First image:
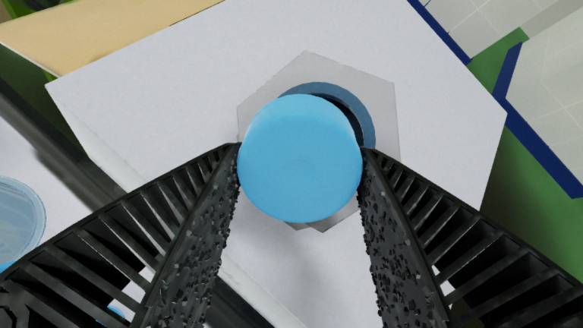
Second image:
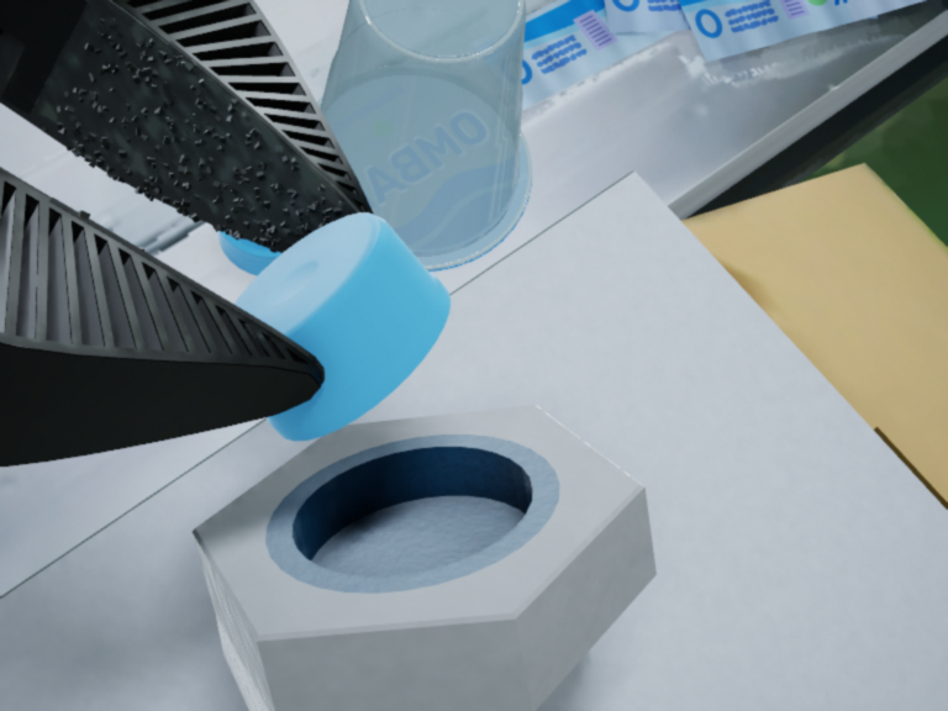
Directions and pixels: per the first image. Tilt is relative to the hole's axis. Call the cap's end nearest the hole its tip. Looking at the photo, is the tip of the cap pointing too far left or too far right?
It's pointing too far left.
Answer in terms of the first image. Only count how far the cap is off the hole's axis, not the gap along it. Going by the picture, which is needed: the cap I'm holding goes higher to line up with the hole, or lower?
higher
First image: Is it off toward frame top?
No
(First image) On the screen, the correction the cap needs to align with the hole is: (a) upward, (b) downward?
(a) upward
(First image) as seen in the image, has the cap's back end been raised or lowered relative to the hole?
it's been lowered.
